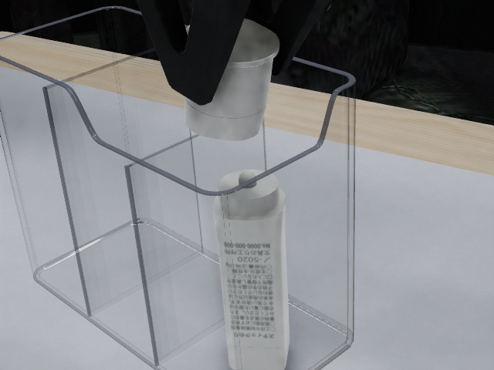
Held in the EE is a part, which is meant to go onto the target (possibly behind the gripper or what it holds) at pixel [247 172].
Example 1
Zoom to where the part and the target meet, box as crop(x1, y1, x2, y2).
crop(110, 0, 340, 230)
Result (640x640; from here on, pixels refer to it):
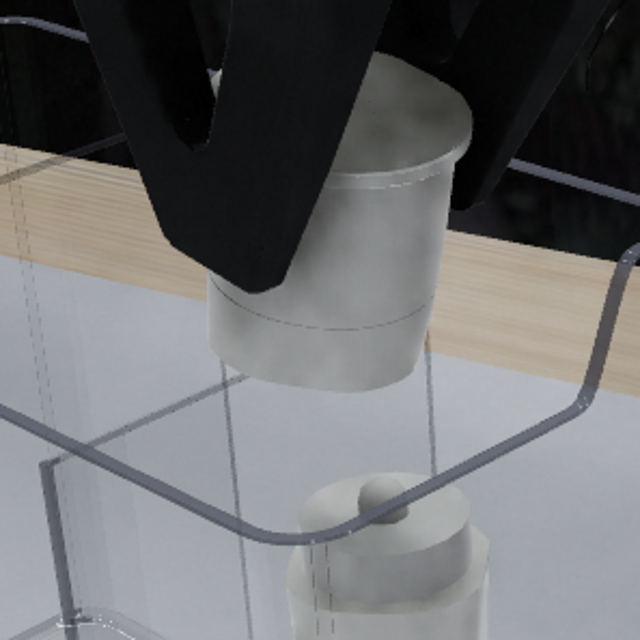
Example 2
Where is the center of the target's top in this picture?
[381, 481]
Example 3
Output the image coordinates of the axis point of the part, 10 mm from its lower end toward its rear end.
[325, 247]
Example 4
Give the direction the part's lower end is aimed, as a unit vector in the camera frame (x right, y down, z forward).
[-0.09, 0.79, 0.61]
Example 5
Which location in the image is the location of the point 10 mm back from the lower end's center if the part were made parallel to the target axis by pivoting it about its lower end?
[311, 241]
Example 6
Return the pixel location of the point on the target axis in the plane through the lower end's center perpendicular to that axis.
[370, 318]
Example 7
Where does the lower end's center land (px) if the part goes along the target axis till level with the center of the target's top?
[331, 493]
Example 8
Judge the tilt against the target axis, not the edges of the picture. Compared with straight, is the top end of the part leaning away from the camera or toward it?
Toward
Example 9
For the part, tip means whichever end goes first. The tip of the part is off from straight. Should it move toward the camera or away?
toward
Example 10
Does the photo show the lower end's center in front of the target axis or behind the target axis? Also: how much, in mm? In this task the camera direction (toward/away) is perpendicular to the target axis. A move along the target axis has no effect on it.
1.7 mm in front
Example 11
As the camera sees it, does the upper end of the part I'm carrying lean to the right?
Yes
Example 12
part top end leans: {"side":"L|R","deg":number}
{"side":"R","deg":8}
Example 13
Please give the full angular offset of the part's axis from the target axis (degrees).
12
